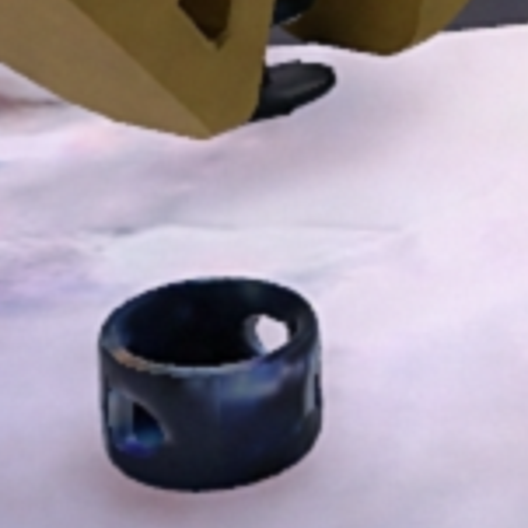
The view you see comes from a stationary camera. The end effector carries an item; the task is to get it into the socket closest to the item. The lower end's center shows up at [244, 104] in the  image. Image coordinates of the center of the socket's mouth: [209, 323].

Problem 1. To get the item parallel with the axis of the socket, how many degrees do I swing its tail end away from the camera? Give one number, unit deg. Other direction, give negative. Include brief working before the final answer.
If it were straight, the item would be seen about 66° from end-on
It's seen about 77° from end-on
Its tail end leans 77 - 66 = 11° away from the camera, so its lower end points towards the camera
So: -11
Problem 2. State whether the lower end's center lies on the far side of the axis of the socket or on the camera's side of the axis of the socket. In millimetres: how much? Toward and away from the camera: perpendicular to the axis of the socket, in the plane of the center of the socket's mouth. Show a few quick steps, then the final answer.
Lower end at [244, 104], socket at [209, 323]
Gap along the axis ≈ 21.9 mm
Pushed straight in, it lands at [255, 373]
Its miss has a component of 53.9 px towards the camera
Scale that way ≈ 6.47 px/mm
Offset = 53.9 / 6.47 = 8.3 mm
So: Camera's side, 8.3 mm
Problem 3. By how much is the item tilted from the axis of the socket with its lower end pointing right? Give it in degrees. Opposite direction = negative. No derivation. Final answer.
10
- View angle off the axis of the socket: 62 degrees
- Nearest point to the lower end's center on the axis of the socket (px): [196, 61]
